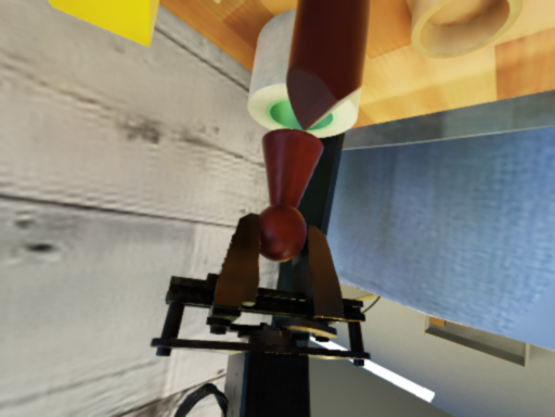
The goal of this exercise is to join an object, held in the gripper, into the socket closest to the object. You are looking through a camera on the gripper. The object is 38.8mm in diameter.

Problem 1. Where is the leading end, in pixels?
(292, 144)
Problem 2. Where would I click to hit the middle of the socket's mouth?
(301, 116)
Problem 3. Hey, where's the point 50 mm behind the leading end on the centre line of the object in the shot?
(281, 223)
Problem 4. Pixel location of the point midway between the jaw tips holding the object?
(277, 227)
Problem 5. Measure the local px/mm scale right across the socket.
1.5
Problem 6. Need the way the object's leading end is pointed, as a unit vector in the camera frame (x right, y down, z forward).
[0.14, -0.97, 0.22]
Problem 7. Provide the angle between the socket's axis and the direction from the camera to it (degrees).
64.1°
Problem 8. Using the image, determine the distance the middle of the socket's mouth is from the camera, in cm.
17.1 cm
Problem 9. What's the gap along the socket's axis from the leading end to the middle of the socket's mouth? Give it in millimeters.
21.2 mm
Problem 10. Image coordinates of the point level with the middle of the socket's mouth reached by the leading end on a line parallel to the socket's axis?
(296, 112)
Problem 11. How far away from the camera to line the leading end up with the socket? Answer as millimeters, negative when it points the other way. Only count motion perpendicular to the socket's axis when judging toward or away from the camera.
5.1
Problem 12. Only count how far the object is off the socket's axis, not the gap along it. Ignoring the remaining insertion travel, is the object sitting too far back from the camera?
No.
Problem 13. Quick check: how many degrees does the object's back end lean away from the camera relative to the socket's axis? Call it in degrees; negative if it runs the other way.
-7.7
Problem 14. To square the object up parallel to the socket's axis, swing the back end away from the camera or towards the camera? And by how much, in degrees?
Away, 7.7°
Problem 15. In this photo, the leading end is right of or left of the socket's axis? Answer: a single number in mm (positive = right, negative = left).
-3.0
